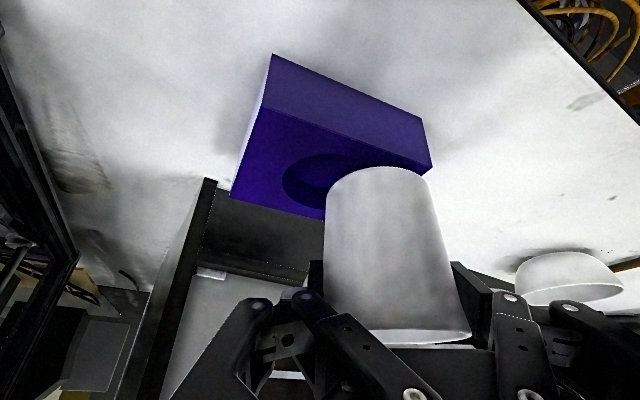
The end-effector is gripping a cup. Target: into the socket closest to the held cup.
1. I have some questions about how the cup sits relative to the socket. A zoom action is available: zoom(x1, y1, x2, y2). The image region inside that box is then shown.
zoom(170, 70, 500, 400)
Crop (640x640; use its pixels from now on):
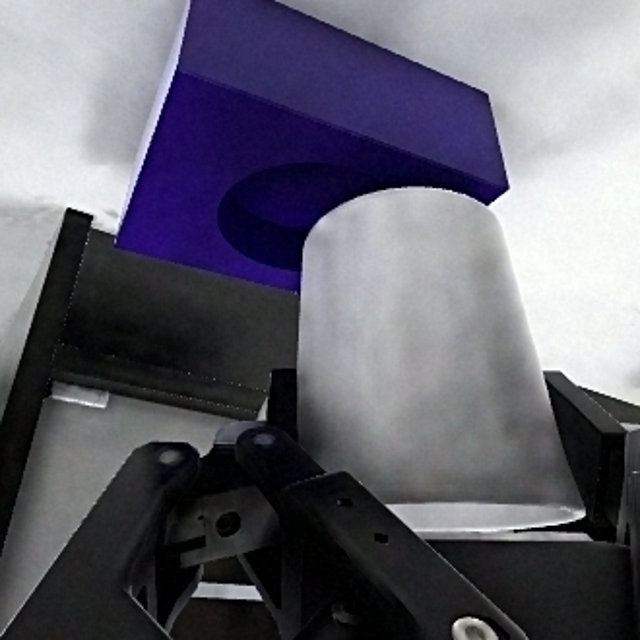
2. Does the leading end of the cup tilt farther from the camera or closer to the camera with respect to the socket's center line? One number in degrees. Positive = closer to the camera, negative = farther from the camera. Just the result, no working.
1
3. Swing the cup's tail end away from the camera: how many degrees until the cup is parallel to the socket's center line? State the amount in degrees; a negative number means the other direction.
-1
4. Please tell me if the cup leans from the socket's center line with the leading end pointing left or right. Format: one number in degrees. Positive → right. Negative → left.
-1
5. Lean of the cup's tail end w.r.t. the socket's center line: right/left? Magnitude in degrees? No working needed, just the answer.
1° right
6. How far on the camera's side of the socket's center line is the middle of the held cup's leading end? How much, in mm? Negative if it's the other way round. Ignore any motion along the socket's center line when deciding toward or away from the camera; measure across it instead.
7.4
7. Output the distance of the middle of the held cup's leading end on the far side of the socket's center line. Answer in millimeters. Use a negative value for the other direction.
-7.4
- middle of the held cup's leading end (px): [400, 240]
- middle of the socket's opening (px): [309, 224]
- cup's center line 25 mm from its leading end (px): [407, 310]
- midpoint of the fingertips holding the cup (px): [408, 391]
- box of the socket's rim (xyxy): [217, 162, 404, 271]
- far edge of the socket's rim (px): [316, 271]
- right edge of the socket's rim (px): [404, 221]
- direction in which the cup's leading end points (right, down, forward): [0.01, -0.86, 0.52]
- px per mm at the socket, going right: 2.8
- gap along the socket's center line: 12.8 mm
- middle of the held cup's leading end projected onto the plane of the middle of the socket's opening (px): [397, 208]
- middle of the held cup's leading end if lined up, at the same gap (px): [309, 255]
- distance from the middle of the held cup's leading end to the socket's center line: 31.1 mm
